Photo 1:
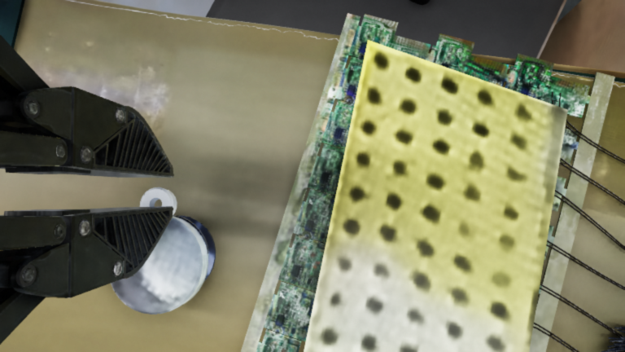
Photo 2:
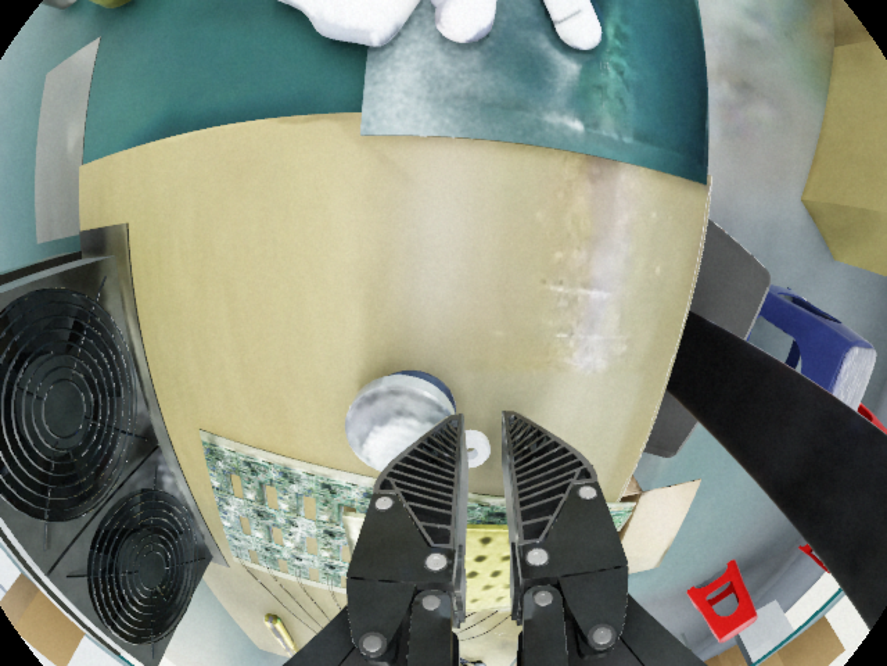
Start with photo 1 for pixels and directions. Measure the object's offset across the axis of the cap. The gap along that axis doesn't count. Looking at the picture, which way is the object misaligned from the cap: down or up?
Up
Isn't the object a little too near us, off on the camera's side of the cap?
Yes
